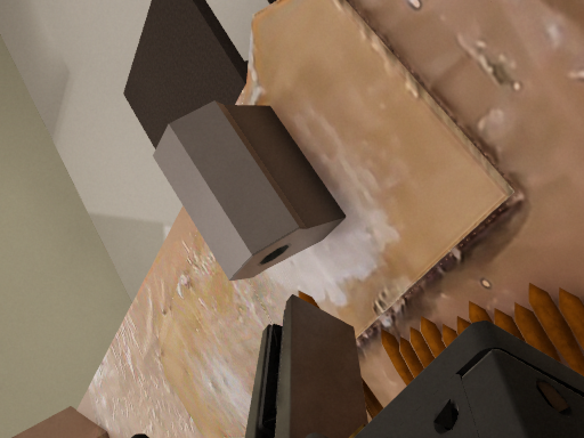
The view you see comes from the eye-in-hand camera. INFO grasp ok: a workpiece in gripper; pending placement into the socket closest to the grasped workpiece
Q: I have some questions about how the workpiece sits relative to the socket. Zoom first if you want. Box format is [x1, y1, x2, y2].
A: [230, 190, 350, 310]
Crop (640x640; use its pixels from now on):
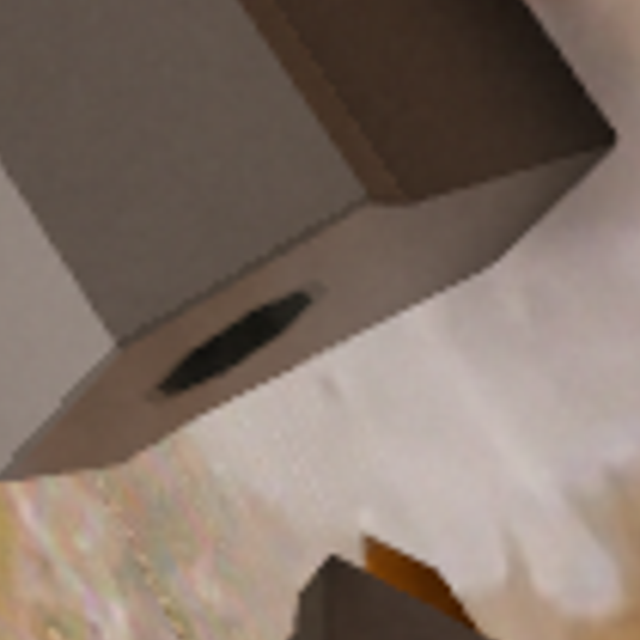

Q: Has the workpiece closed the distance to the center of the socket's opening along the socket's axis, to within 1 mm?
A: no

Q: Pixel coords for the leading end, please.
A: (362, 532)

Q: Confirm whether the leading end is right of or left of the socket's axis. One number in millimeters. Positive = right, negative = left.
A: 0

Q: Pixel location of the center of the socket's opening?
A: (236, 343)

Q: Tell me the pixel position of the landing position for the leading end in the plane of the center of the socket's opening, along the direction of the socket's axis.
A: (244, 349)

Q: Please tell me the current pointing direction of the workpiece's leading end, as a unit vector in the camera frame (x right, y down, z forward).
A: [-0.53, -0.79, 0.32]

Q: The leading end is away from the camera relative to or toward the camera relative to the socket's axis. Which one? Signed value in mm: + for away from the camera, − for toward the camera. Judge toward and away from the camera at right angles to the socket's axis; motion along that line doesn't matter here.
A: 3

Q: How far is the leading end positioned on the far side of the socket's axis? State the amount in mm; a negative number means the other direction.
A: 3

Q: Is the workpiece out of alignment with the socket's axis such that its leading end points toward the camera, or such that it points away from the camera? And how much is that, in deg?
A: 5 deg away

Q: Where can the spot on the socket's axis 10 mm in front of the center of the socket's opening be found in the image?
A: (316, 467)

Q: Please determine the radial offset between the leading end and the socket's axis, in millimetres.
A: 3
